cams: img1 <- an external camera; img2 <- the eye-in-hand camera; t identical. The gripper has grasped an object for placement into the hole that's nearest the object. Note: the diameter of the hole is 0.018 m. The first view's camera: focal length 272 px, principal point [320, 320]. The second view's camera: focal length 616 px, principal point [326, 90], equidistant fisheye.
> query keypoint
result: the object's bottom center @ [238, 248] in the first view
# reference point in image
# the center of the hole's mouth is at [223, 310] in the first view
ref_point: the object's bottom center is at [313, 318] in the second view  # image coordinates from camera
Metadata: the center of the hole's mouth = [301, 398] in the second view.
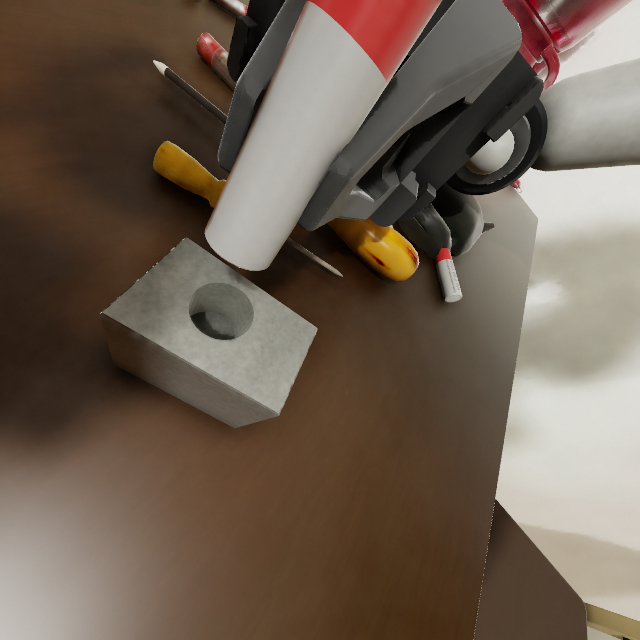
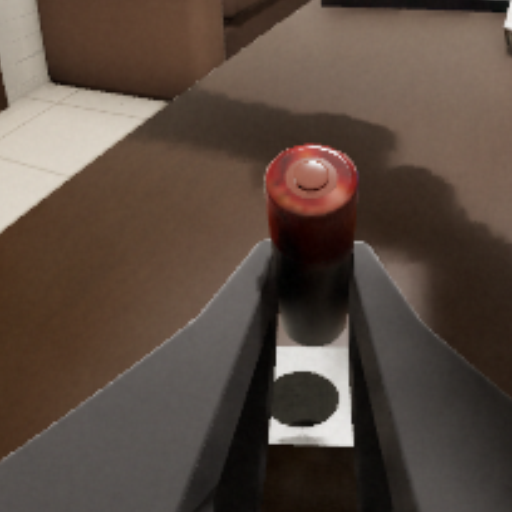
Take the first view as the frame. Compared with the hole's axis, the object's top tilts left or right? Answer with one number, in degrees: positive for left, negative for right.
-2

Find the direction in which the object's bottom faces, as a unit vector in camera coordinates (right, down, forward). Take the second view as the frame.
[-0.01, 0.72, 0.69]

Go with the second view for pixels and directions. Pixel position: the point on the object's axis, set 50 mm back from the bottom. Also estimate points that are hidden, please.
[311, 174]

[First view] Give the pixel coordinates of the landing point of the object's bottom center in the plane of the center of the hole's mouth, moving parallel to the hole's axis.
[211, 304]

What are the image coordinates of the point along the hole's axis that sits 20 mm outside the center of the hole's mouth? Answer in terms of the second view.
[298, 343]

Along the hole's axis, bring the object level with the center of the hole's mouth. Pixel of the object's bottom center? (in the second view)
[316, 396]

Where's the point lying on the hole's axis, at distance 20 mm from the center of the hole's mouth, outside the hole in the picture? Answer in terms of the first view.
[243, 274]

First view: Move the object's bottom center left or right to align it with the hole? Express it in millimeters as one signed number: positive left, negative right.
-3.5

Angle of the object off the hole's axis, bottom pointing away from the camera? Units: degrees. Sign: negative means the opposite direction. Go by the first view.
-21

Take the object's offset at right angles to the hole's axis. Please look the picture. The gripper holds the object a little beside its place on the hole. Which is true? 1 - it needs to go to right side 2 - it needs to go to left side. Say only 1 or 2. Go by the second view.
2

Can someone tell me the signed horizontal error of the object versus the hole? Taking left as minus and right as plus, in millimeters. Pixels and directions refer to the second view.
+3.5 mm
